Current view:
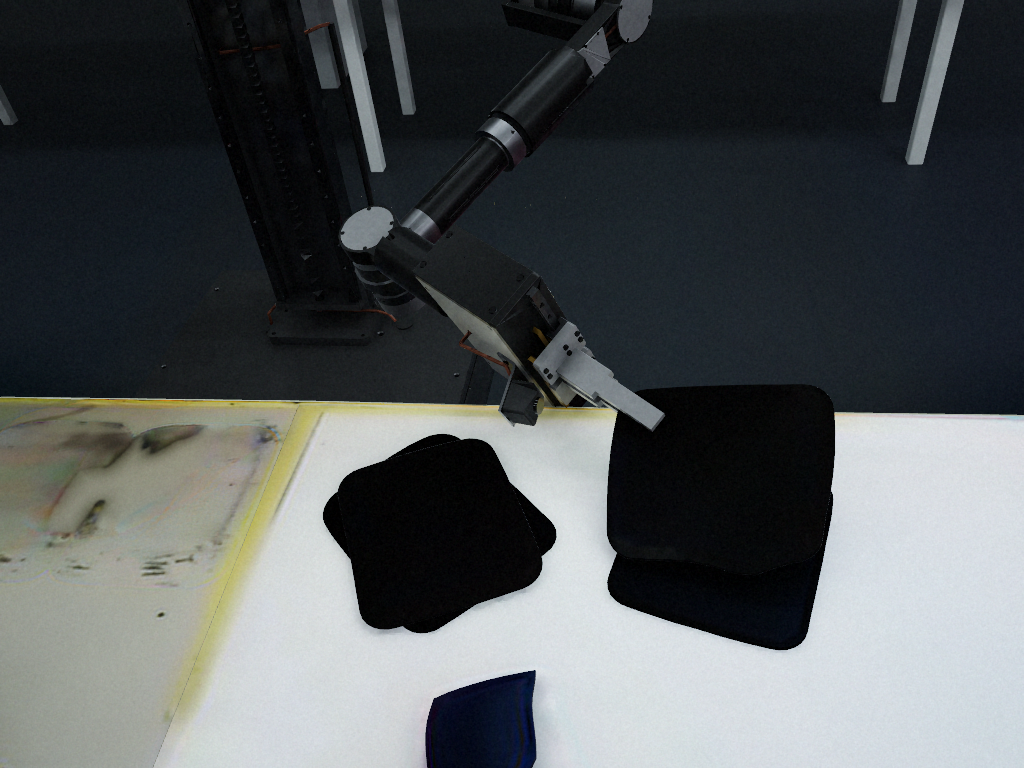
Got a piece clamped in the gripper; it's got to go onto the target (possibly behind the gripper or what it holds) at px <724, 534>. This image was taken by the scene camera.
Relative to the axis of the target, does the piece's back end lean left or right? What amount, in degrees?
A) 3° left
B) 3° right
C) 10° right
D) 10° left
D

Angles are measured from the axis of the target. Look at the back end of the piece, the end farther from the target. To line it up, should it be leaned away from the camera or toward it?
Away

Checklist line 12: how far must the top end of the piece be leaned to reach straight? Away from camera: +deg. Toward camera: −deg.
24°

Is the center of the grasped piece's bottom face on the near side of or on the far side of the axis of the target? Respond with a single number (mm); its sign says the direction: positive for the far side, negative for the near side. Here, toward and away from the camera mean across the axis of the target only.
18.0

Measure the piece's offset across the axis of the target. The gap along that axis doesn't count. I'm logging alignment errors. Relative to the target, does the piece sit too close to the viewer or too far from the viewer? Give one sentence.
It sits too far from the viewer.
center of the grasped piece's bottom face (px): (716, 474)
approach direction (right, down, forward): [0.09, 0.74, 0.66]
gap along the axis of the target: 33.0 mm
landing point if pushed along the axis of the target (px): (712, 510)
